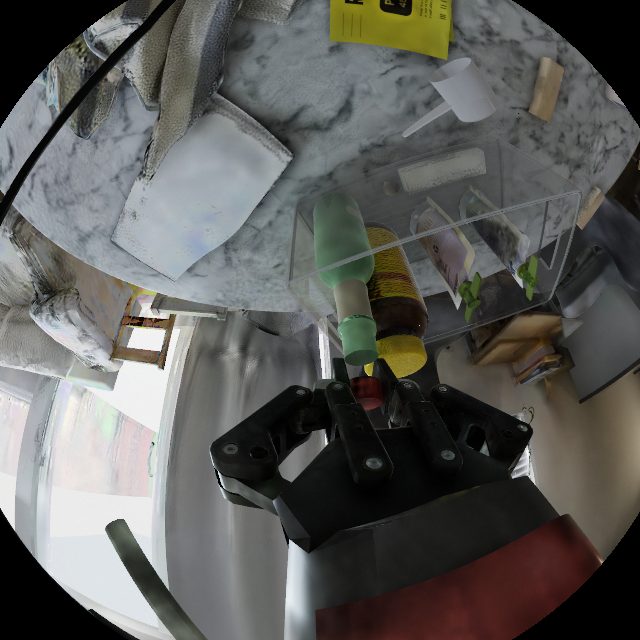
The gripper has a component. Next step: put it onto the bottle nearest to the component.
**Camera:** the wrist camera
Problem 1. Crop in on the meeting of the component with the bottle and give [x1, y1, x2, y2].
[320, 320, 420, 420]
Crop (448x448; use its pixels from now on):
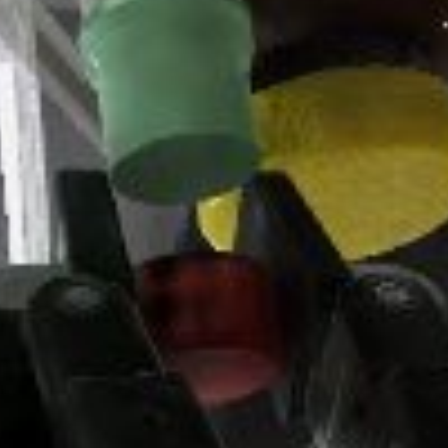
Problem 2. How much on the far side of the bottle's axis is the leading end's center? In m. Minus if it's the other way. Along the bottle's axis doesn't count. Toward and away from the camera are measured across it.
+0.003
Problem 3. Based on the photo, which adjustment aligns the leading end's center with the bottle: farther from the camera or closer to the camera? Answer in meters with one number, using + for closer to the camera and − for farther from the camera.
+0.003
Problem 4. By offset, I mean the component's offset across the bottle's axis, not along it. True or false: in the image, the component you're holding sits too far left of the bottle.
True
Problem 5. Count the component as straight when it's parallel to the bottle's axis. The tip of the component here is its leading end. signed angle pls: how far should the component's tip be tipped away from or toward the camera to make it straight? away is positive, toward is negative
-4°
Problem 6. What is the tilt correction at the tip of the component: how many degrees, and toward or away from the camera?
4° toward the camera
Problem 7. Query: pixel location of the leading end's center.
[185, 290]
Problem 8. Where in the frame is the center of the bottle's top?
[186, 171]
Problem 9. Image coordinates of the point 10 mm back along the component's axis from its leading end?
[192, 357]
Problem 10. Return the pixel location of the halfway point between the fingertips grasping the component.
[163, 225]
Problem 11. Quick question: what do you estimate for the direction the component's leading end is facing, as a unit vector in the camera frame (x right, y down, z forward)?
[-0.02, -0.76, 0.65]
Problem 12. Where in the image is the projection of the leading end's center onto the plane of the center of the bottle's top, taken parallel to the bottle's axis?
[170, 184]
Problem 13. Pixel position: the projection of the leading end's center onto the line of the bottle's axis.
[201, 279]
